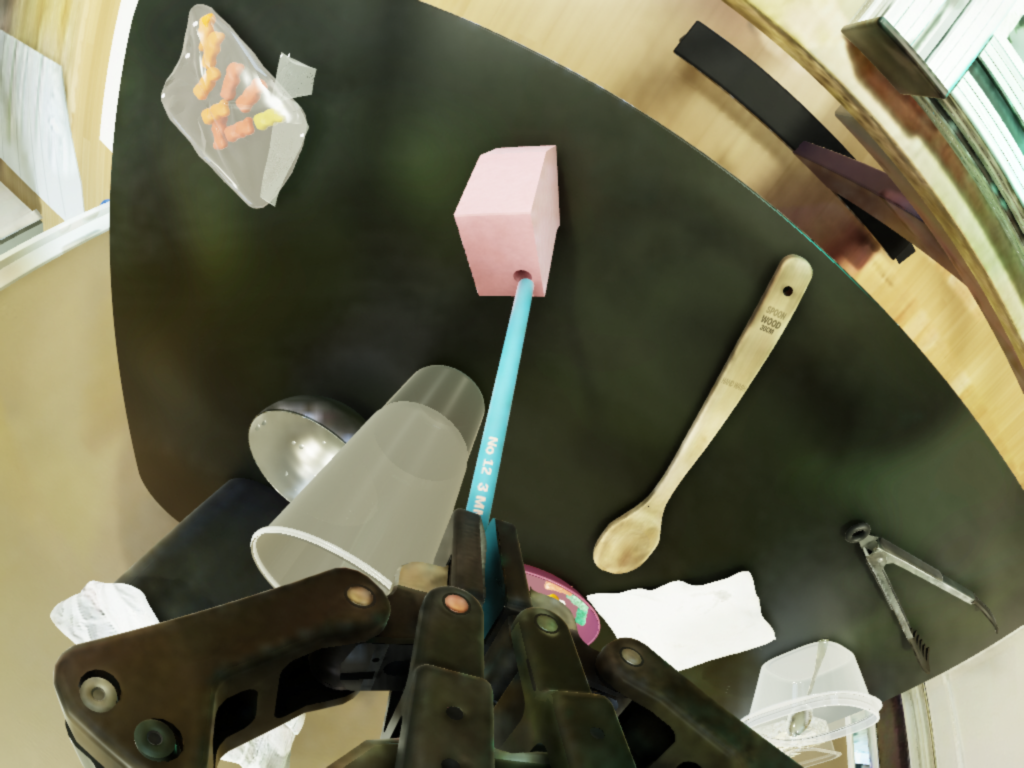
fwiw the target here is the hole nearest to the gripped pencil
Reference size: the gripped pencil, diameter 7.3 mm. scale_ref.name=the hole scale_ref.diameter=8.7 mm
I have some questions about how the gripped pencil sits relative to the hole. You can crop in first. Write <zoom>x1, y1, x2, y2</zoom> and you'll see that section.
<zoom>470, 240, 570, 340</zoom>
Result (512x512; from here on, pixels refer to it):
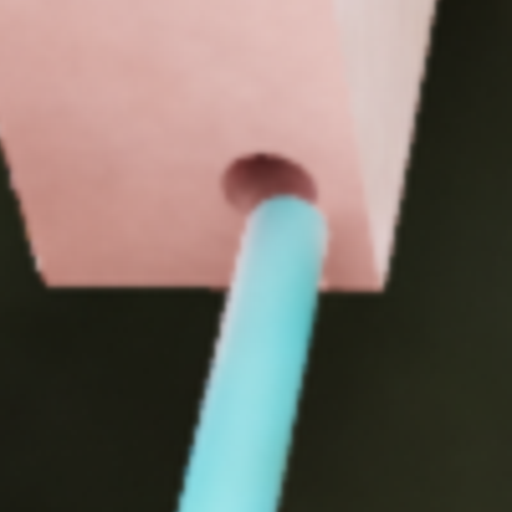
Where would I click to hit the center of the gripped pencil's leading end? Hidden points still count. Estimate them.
(288, 224)
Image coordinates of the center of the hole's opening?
(269, 189)
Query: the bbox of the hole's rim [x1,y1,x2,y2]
[221, 153, 317, 223]
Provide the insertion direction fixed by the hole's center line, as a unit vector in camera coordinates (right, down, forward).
[0.17, -0.83, 0.53]
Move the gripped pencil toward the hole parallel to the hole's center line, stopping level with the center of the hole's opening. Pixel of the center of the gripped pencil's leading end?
(296, 191)
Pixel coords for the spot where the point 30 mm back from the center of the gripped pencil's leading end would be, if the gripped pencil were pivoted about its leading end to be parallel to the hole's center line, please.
(230, 486)
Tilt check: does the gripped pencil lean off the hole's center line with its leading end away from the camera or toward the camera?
Away
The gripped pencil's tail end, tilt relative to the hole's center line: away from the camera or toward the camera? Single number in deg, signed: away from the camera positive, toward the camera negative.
-10
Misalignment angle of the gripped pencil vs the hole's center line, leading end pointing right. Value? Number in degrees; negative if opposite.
0
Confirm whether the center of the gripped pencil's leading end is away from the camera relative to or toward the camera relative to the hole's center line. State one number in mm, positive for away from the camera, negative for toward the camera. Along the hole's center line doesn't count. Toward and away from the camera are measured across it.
-0.5
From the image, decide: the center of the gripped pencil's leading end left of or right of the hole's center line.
Right
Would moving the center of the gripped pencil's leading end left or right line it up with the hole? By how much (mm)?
Left, 2.4 mm
